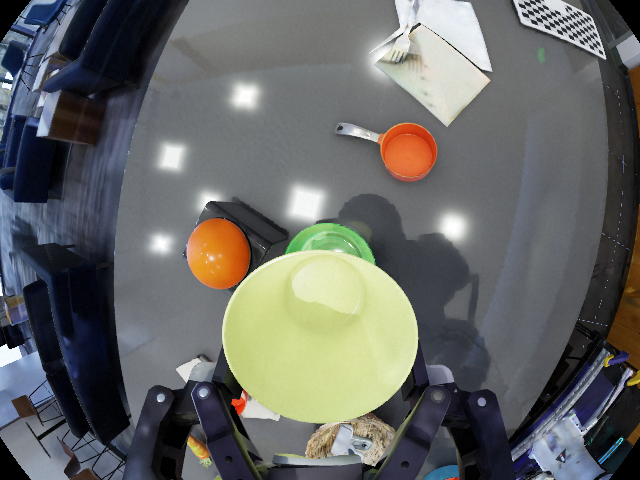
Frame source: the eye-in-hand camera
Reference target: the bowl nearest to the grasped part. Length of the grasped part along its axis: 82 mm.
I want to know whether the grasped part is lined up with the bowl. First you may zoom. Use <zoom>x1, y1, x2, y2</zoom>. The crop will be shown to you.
<zoom>240, 150, 490, 400</zoom>
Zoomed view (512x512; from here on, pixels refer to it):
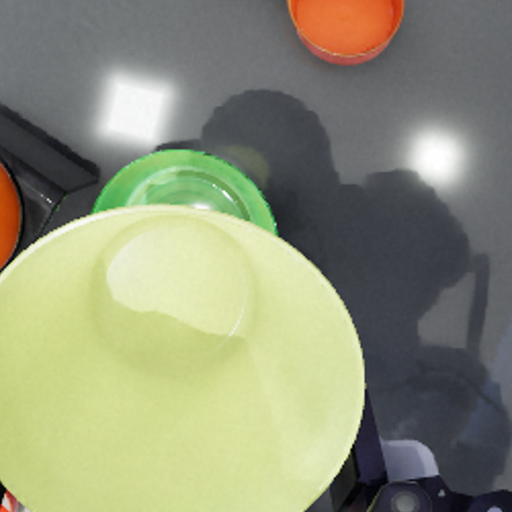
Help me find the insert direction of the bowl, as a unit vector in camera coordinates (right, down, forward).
[0.16, -0.09, 0.98]
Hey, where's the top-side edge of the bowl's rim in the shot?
(181, 151)
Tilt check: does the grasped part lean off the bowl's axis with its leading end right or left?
left
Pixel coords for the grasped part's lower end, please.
(172, 295)
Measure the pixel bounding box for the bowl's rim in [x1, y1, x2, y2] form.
[89, 151, 276, 335]
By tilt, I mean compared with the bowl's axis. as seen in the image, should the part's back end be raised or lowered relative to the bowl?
it should be lowered.
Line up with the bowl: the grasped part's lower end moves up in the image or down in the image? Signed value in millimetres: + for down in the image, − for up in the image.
15
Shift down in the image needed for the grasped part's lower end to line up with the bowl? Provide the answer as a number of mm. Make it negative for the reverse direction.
15
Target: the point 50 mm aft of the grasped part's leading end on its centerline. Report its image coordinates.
(167, 350)
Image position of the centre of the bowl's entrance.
(180, 246)
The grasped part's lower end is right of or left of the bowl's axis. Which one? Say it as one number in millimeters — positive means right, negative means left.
17
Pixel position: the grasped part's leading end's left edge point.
(93, 293)
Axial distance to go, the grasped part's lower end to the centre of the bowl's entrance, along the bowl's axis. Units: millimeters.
Unclear from nearly end-on: roughly 129 to 163 mm. A side view would help.
